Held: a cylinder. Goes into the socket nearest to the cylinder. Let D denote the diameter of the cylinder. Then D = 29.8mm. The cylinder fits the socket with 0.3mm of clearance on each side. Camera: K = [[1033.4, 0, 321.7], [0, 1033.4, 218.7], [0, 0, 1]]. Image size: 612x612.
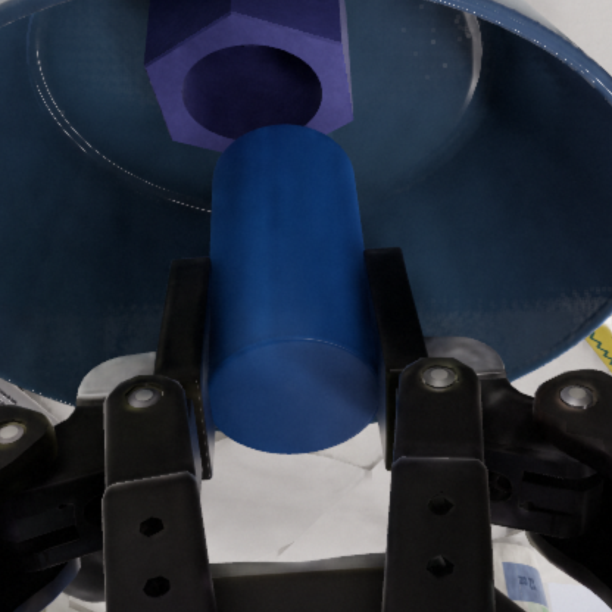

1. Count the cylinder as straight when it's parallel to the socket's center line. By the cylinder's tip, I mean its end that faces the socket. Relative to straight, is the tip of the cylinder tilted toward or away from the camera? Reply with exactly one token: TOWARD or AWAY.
AWAY
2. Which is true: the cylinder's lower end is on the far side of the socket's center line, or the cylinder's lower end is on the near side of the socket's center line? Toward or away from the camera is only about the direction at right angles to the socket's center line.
far side
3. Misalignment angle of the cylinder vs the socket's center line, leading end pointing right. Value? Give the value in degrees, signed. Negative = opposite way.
-1
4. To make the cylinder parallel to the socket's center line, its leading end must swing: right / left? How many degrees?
1° right
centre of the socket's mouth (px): (252, 95)
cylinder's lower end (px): (283, 181)
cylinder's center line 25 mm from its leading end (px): (287, 261)
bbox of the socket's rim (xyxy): [181, 45, 322, 140]
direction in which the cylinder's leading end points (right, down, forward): [-0.06, -0.64, 0.77]
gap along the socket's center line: 19.5 mm
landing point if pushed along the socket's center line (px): (282, 112)
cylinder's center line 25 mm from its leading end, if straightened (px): (285, 281)
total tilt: 14°
